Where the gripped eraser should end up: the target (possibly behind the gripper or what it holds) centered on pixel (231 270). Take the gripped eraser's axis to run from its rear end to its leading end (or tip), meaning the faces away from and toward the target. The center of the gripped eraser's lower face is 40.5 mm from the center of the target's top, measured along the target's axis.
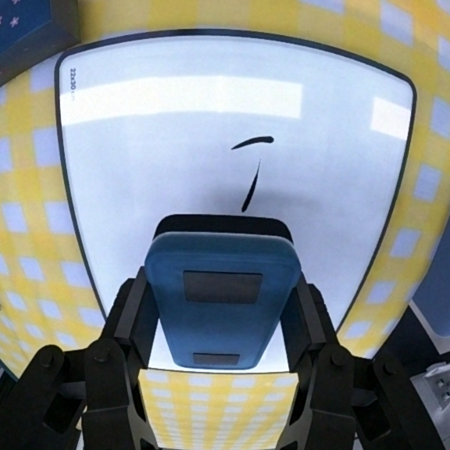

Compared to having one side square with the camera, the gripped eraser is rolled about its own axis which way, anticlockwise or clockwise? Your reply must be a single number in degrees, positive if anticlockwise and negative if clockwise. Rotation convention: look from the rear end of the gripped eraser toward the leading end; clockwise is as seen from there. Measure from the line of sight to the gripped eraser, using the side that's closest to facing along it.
-1
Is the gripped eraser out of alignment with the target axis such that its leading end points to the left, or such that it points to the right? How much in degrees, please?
1° right
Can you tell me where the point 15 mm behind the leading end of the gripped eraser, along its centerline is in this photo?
(218, 322)
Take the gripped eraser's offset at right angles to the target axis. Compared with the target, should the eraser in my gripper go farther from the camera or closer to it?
It should go farther from the camera.
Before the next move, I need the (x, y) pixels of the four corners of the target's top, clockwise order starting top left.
(53, 53), (419, 81), (314, 370), (124, 365)
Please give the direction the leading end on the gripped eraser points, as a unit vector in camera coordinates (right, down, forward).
[0.03, -0.68, 0.73]
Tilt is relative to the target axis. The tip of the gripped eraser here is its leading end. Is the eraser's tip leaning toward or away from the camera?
It's leaning toward the camera.
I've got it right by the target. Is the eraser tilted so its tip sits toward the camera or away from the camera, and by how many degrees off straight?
Tip toward the camera, 11°
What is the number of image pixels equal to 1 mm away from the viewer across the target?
1.1
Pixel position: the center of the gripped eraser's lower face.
(219, 299)
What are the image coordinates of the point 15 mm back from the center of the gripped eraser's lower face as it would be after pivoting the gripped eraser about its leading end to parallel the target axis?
(218, 319)
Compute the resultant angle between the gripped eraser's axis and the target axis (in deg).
11
